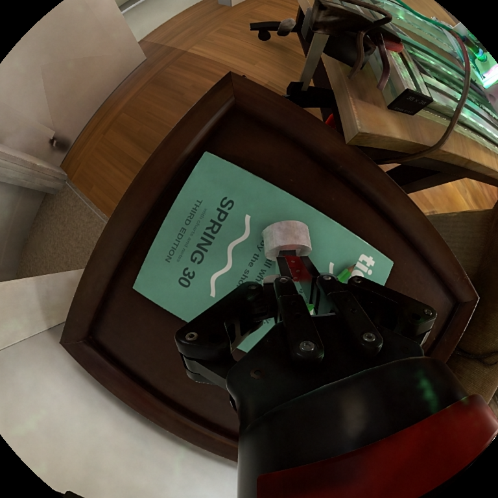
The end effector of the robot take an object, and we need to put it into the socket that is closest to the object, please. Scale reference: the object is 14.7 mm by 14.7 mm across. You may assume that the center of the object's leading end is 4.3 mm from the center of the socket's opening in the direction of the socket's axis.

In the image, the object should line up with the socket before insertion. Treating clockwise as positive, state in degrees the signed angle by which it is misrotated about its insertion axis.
+11°
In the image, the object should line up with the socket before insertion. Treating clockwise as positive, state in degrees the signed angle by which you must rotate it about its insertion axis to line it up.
-11°
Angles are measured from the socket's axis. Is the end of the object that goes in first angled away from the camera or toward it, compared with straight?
away
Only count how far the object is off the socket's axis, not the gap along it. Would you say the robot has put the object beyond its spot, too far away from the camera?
Yes
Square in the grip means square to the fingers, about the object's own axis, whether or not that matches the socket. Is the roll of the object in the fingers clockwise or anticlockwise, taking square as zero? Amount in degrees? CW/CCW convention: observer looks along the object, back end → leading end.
Clockwise, 10°
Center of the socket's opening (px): [288, 253]
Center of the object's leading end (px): [289, 262]
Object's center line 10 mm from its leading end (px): [291, 270]
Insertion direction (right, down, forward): [-0.04, -0.92, 0.39]
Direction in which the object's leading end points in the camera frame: [-0.01, -0.59, 0.81]
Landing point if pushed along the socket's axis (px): [288, 257]
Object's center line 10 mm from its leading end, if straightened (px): [290, 274]
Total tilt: 31°
